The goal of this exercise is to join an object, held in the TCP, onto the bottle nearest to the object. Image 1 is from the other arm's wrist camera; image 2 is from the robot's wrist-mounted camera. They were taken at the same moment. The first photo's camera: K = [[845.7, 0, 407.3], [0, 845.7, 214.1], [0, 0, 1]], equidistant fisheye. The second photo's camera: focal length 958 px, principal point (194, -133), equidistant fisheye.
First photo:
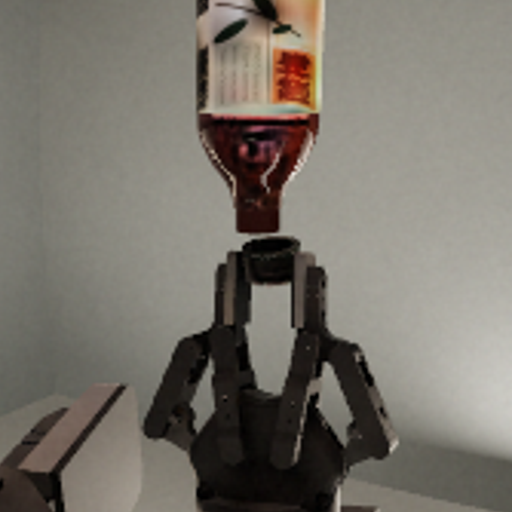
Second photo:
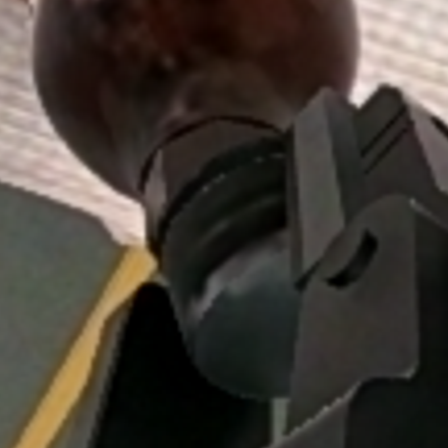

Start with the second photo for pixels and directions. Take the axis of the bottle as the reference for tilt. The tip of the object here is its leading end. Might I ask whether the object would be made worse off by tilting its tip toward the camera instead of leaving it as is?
Yes
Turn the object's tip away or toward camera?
away
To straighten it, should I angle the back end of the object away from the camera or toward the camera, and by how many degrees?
Toward the camera, 4.2 degrees
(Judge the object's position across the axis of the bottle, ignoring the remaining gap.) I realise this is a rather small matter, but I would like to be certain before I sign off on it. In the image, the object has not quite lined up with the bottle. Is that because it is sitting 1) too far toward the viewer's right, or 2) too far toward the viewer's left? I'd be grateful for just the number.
1
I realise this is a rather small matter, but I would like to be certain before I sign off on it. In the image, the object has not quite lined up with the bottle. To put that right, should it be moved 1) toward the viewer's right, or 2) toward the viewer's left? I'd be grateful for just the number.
2
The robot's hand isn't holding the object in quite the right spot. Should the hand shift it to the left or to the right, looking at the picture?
It should shift it to the left.
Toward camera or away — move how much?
6.6 mm away from the camera.
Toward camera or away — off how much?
6.6 mm toward the camera.
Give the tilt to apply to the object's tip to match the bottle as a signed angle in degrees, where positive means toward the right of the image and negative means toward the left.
+7.1°
